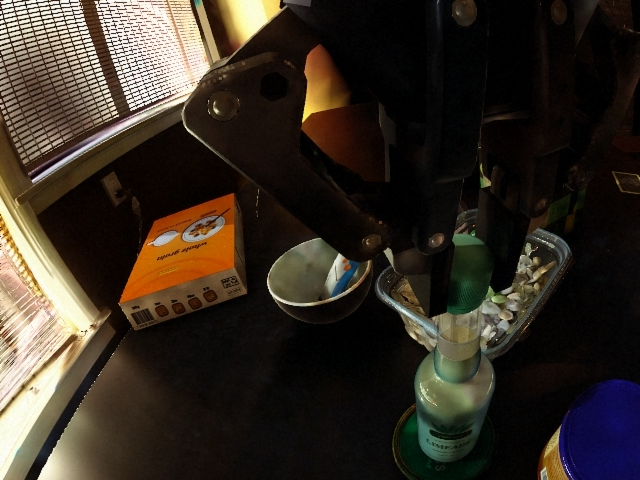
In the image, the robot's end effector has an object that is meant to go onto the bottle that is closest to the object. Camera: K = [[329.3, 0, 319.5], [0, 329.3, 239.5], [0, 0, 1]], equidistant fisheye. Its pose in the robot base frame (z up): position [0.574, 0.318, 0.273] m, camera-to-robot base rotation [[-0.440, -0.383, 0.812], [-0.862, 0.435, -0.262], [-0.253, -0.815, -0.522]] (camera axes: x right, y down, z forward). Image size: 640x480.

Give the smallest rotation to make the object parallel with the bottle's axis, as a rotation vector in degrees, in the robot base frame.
[3, 10, 0]
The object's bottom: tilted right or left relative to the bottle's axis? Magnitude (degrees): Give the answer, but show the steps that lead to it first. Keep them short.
Bottom at (457, 289)
20 mm back along its center line: (462, 257)
If it were straight, that would be at (457, 251)
The difference has a component of 5.2 px right
At about 2.58 px/mm, that's 5.2 / 2.58 = 2.0 mm
Its upper end leans asin(2.0 / 20) = 6° that way, so its bottom points left
Final answer: left, 6°
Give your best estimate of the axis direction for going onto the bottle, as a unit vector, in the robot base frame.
[0.00, 0.00, -1.00]
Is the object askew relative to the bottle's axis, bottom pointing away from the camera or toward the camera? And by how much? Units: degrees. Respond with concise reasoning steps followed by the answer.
If it were straight, the object would be seen about 46° from end-on
It's seen about 37° from end-on
Its upper end leans 46 - 37 = 9° toward the camera, so its bottom points away from the camera
Final answer: away, 9°
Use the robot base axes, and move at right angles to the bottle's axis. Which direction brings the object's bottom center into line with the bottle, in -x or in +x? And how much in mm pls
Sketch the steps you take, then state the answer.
Move right ≈ 1.7 mm, along [-0.73, -0.69, 0.00]
Move away from the camera ≈ 0.6 mm, along [0.69, -0.73, 0.00]
x: 1.7 × -0.73 + 0.6 × 0.69 = -0.8 mm
Final answer: -x, 0.8 mm
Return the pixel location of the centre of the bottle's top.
(460, 300)
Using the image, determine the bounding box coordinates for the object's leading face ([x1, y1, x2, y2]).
[428, 266, 485, 314]
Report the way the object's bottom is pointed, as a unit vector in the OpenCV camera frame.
[0.21, 0.71, 0.67]
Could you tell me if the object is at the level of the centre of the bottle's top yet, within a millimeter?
no
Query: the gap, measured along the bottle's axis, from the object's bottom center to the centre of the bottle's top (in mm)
7.4 mm
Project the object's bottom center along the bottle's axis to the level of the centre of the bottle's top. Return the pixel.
(456, 301)
